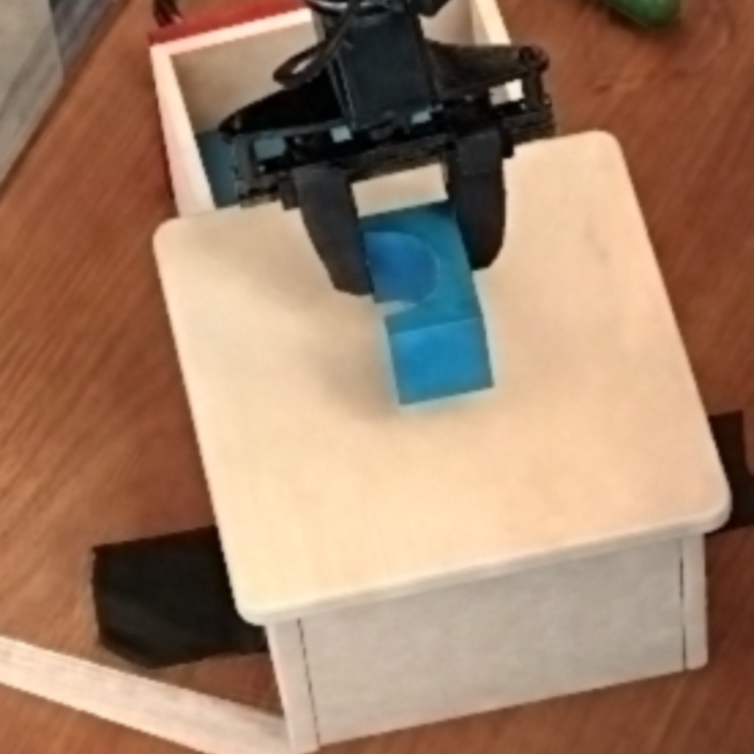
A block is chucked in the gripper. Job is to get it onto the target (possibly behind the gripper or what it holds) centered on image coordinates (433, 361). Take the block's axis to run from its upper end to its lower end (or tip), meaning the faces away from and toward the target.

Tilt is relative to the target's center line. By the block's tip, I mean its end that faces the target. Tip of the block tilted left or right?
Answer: Right
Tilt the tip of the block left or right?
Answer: Left
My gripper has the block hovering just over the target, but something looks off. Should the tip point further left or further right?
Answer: Further left.
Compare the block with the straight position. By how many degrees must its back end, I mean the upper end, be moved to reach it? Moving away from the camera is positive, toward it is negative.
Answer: -15°
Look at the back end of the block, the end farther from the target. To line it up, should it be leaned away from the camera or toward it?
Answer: Toward it
